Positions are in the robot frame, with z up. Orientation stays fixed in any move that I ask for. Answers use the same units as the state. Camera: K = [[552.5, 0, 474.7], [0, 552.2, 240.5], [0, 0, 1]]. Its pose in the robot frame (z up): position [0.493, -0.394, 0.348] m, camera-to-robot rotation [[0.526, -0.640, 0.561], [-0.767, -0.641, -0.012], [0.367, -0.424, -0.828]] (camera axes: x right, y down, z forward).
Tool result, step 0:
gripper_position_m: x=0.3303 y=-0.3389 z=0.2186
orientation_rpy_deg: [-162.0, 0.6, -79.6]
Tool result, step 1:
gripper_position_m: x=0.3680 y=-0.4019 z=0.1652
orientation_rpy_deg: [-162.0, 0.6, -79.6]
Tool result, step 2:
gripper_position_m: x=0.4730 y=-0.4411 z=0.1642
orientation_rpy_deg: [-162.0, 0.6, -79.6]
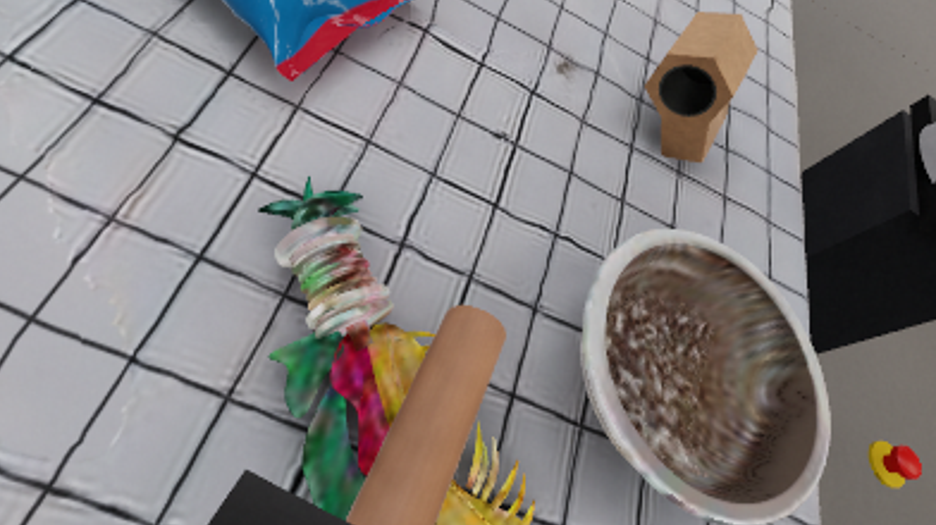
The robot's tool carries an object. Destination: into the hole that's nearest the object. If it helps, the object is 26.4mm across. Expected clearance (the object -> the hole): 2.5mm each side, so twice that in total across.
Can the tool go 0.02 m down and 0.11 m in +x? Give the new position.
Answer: x=0.5830 y=-0.4411 z=0.1442
